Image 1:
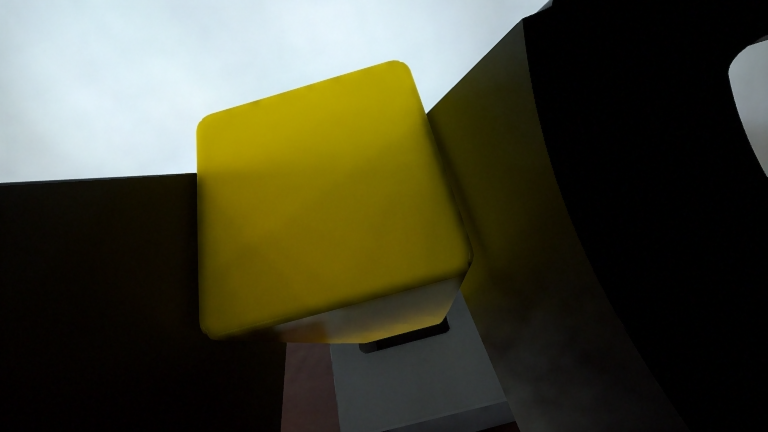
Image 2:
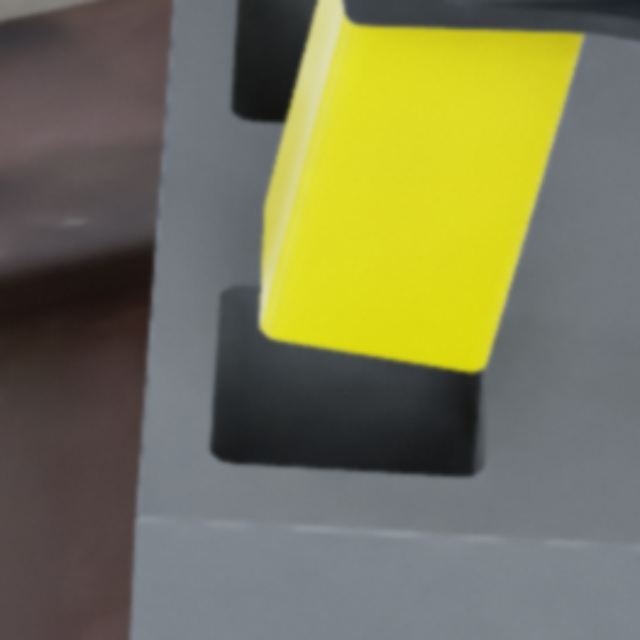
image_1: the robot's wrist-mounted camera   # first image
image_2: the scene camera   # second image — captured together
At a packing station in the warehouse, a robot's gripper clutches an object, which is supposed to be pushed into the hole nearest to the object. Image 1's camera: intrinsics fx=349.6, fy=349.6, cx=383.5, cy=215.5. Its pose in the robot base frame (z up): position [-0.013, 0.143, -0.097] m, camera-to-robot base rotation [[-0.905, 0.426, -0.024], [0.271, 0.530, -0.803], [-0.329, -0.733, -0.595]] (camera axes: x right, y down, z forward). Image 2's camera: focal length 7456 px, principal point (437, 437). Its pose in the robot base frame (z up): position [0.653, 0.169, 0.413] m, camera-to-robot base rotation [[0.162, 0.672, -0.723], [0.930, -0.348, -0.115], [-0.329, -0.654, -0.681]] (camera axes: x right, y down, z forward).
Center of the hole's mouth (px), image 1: (395, 296)
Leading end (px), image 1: (391, 290)
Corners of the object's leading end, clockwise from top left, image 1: (342, 260), (420, 239), (445, 322), (359, 344)
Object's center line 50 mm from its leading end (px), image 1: (365, 248)
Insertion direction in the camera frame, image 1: [0.20, 0.47, 0.86]
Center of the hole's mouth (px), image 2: (350, 379)
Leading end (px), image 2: (373, 287)
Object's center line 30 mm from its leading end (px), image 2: (424, 92)
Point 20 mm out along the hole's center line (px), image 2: (359, 255)
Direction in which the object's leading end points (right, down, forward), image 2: [-0.20, 0.75, 0.63]
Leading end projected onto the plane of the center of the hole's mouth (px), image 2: (367, 376)
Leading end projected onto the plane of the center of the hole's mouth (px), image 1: (398, 301)
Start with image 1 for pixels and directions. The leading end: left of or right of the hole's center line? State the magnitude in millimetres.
Right, 1.2 mm
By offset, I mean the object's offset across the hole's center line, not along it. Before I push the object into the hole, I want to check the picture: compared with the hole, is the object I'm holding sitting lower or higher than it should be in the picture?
lower
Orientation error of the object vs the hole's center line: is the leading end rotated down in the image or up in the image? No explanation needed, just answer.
Up
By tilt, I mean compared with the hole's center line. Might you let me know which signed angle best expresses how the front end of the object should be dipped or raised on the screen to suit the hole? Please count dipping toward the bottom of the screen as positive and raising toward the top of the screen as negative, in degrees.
+8°
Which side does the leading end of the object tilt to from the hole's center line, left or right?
Left
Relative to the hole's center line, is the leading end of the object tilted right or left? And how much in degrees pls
Left, 4°
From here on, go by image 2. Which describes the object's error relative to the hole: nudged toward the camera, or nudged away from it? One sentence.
It's nudged away from the camera.
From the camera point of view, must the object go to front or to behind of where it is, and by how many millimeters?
To front, 0.8 mm
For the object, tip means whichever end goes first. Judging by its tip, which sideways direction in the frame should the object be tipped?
Right
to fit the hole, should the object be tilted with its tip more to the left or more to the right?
right
